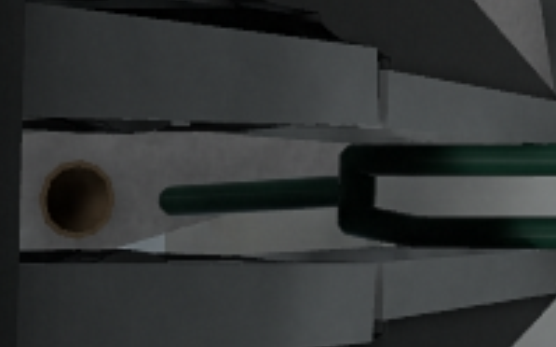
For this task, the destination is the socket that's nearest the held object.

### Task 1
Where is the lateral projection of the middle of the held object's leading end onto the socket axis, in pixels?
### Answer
[158, 198]

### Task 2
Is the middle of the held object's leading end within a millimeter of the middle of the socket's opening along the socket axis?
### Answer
no

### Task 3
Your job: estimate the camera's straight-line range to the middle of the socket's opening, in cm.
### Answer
21.2 cm

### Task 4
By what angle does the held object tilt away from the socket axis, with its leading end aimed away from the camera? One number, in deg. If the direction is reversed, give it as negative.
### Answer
1

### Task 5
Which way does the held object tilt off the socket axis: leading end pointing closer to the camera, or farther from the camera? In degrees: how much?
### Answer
farther, 1°

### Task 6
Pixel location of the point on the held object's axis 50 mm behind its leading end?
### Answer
[484, 198]

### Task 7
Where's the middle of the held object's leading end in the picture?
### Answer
[168, 200]

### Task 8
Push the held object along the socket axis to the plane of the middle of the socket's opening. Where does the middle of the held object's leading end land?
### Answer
[89, 201]

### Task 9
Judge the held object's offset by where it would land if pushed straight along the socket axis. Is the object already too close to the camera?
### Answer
No

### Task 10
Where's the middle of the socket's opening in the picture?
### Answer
[78, 199]
